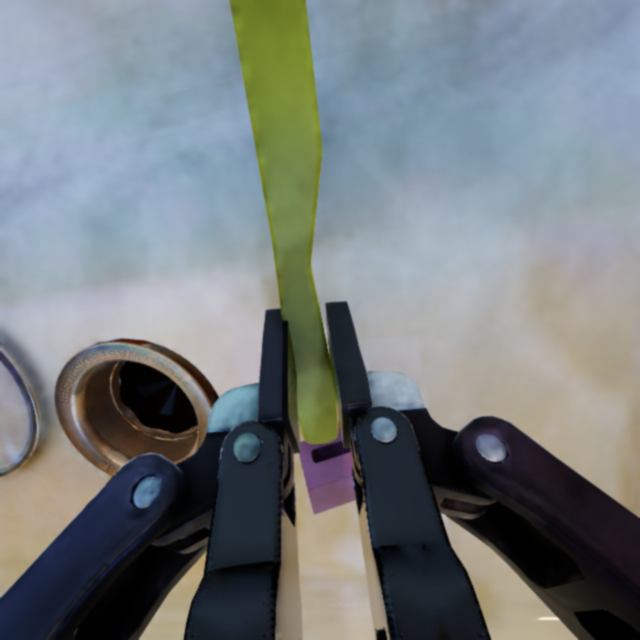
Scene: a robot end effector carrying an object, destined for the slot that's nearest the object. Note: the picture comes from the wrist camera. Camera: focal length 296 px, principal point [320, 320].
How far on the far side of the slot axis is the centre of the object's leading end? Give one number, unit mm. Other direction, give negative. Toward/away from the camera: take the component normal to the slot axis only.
-4.3
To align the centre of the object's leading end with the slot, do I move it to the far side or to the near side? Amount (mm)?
far side, 4.3 mm
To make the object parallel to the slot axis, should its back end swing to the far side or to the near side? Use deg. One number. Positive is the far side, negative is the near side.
-3.5
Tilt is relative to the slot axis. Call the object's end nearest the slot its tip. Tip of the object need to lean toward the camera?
No
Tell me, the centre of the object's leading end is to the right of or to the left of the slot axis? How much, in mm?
left, 3.8 mm
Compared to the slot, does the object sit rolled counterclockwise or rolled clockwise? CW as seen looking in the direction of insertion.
clockwise
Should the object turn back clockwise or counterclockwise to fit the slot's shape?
counterclockwise
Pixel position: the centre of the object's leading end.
[321, 441]
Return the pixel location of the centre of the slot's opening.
[331, 450]
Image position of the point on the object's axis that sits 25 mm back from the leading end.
[315, 401]
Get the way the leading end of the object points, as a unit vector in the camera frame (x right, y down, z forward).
[0.09, 0.82, 0.56]
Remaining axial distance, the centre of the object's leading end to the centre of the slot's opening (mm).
16.8 mm
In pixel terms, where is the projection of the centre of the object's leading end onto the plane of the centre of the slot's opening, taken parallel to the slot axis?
[324, 461]
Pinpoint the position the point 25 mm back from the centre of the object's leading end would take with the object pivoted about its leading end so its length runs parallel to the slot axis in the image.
[315, 404]
